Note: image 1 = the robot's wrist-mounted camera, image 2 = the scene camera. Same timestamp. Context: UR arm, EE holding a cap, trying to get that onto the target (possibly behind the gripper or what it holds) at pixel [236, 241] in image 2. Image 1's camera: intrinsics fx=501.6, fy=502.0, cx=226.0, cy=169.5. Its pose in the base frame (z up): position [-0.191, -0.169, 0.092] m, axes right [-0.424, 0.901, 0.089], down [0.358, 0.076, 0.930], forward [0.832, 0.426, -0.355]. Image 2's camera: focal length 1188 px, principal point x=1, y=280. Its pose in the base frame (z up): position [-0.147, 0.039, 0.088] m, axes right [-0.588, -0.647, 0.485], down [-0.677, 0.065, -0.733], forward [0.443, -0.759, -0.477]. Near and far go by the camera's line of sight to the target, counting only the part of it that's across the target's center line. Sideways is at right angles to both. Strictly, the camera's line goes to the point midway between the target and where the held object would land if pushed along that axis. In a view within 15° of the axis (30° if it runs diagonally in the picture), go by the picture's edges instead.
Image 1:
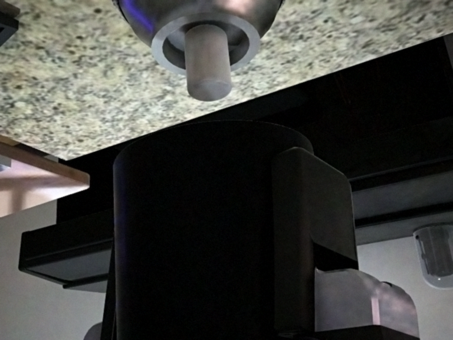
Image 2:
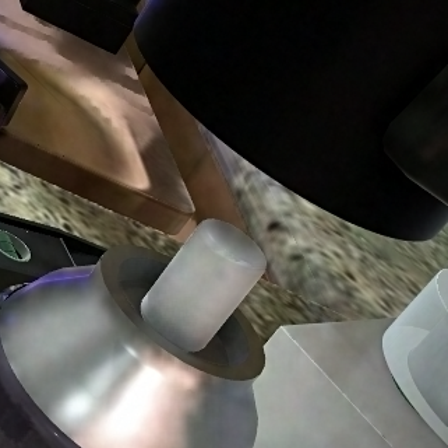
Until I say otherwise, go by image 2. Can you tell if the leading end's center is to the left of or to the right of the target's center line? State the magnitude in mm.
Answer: Left, 5 mm
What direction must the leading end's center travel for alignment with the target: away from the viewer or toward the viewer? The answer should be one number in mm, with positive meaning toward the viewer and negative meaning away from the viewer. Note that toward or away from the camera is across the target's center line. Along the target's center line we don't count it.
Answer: 0
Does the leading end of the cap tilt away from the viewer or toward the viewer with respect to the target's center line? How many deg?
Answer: 0°
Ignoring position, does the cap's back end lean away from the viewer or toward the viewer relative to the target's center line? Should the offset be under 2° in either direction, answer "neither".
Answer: neither
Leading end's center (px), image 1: x=214, y=164
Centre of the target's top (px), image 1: x=210, y=92
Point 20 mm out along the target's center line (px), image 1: x=216, y=162
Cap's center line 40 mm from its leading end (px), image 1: x=229, y=324
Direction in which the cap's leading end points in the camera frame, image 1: [-0.10, -0.93, 0.35]
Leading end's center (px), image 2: x=286, y=121
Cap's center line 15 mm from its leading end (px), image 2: x=352, y=32
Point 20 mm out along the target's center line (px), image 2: x=319, y=133
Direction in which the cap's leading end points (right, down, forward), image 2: [-0.48, 0.73, 0.48]
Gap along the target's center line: 19 mm
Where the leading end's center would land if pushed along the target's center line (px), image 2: x=211, y=221
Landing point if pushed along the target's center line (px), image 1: x=208, y=101
